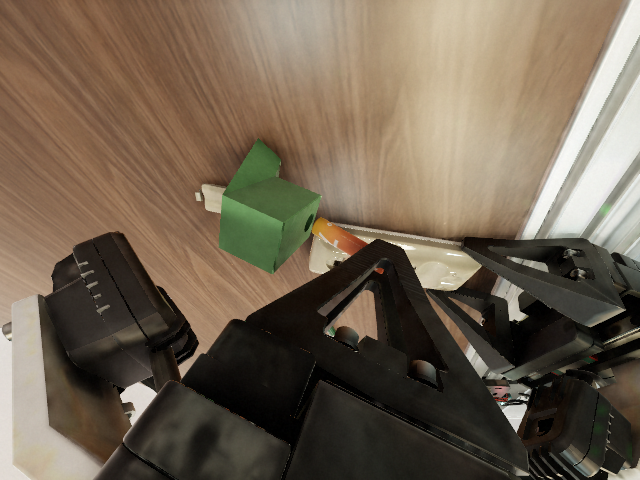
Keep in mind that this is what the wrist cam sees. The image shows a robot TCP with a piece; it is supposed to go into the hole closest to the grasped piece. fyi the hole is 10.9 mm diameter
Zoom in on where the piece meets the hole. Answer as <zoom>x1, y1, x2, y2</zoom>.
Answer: <zoom>280, 180, 380, 280</zoom>
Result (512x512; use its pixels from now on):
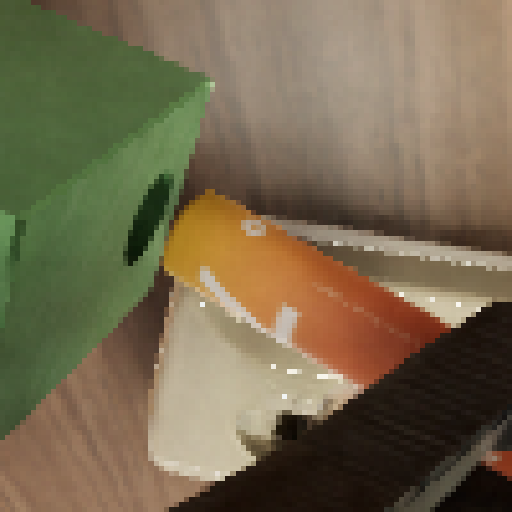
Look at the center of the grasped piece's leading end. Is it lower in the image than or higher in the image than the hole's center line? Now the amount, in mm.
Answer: 0 mm
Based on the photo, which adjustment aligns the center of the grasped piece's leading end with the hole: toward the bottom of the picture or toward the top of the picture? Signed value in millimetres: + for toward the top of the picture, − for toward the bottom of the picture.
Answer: 0
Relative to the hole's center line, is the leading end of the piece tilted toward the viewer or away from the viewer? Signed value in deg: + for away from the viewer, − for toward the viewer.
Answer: 7
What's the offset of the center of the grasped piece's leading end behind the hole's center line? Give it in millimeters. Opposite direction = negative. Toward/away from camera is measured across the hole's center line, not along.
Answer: 3
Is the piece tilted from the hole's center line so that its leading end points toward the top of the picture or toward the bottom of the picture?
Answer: up
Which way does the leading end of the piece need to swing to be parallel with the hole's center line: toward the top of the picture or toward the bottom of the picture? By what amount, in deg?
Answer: down, 6°
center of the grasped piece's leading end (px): (187, 230)
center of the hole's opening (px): (148, 218)
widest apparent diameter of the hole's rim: 104 px
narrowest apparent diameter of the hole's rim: 25 px
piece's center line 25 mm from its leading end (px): (388, 347)
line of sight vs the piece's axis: 71°
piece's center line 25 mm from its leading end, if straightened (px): (402, 325)
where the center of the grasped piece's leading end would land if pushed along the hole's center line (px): (157, 217)
